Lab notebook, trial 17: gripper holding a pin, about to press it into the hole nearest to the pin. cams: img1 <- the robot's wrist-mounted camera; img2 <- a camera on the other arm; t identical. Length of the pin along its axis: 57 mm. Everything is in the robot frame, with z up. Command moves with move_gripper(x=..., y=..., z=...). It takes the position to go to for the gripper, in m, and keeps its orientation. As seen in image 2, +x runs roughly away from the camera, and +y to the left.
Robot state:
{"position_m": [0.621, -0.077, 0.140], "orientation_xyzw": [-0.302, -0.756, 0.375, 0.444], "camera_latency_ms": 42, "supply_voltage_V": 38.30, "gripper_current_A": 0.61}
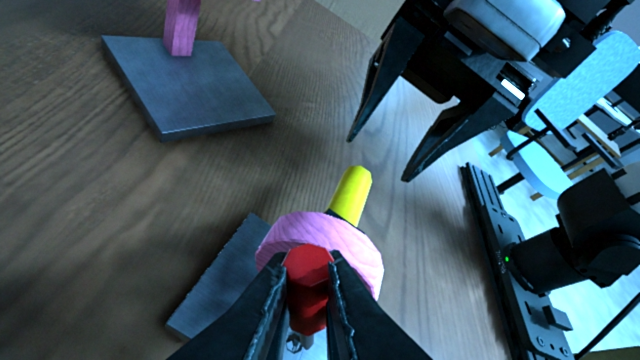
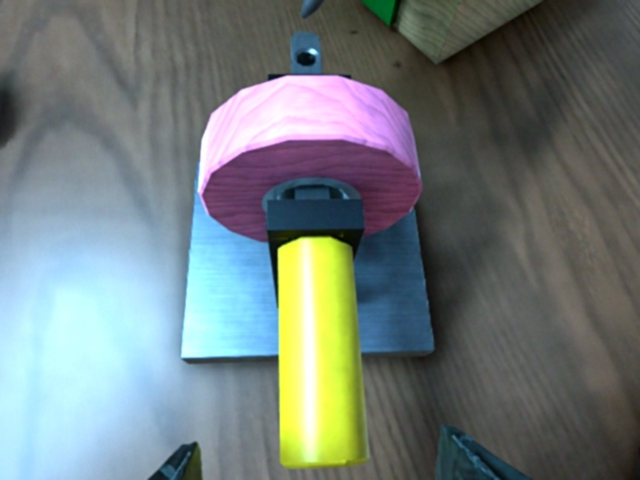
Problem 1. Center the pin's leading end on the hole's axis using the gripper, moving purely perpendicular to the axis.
move_gripper(x=0.617, y=-0.079, z=0.140)
